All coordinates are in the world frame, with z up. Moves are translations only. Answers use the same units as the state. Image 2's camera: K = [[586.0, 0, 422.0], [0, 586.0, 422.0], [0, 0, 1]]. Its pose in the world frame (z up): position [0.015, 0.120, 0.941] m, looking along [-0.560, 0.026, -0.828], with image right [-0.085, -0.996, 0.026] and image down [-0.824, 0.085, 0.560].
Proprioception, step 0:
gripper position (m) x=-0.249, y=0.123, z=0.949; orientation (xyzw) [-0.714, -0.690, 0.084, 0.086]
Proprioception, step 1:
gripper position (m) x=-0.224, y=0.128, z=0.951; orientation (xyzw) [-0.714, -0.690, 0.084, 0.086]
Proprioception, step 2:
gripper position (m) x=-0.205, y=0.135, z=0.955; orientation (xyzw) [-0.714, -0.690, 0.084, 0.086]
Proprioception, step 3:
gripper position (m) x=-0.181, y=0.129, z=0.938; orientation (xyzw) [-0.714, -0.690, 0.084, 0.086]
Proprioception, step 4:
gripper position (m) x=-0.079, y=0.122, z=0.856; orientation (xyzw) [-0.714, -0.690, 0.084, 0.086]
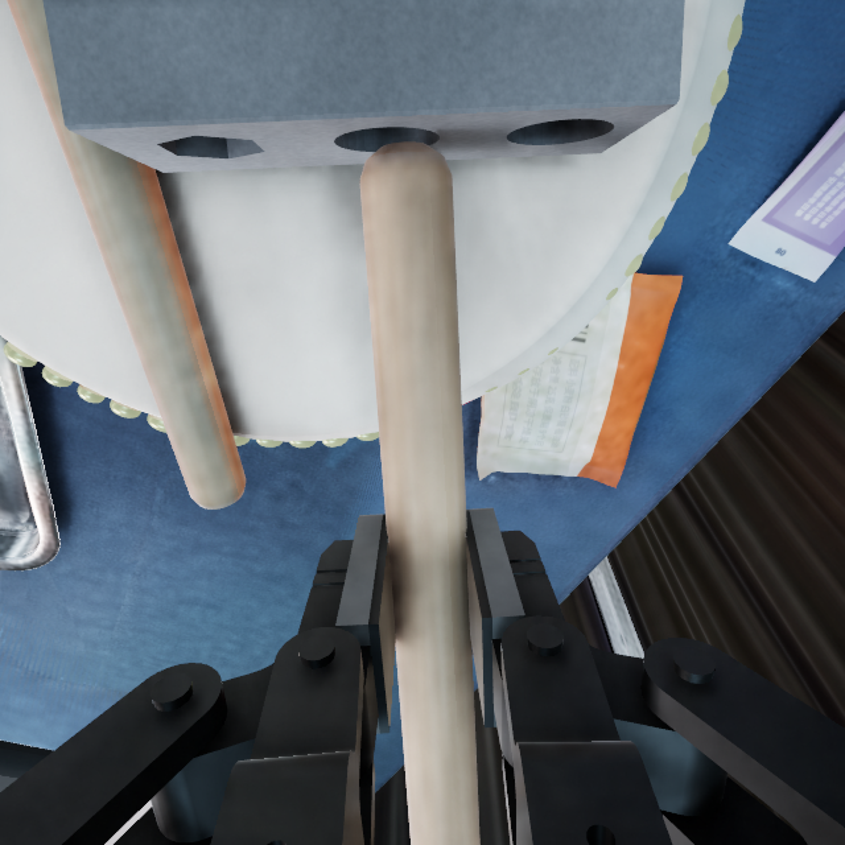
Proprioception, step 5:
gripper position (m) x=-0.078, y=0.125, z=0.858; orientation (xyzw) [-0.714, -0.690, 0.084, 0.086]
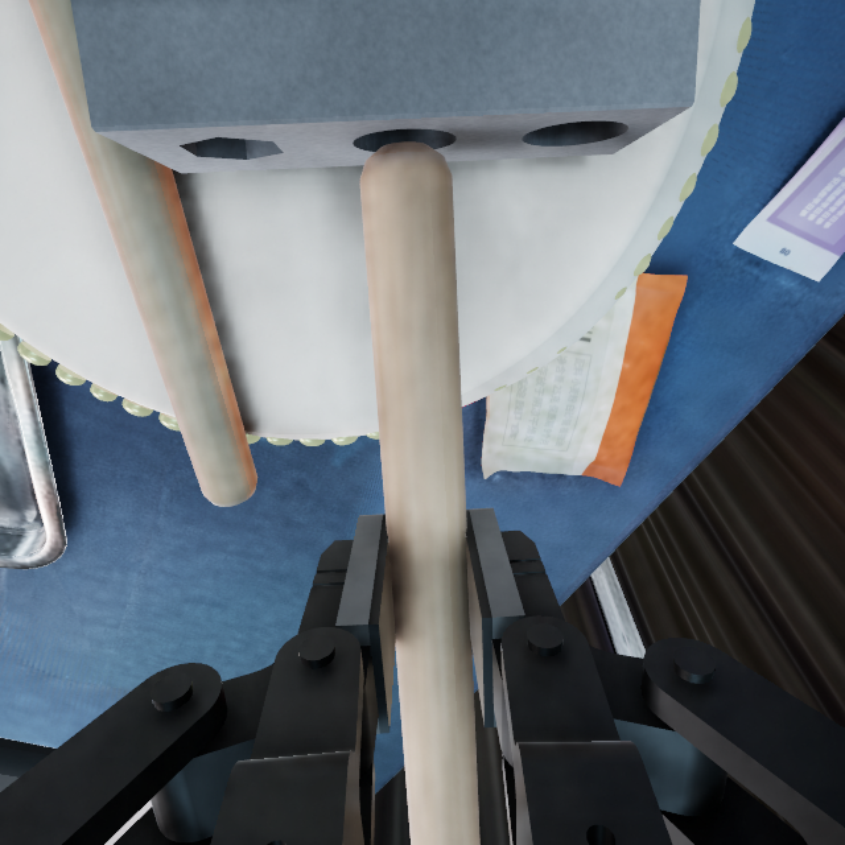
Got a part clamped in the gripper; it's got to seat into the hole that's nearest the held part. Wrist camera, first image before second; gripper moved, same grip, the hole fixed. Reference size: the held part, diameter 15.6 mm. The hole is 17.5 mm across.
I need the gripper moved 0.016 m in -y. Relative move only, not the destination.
x=0.000, y=-0.016, z=0.000

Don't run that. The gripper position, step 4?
x=-0.079, y=0.122, z=0.856

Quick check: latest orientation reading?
[-0.714, -0.690, 0.084, 0.086]
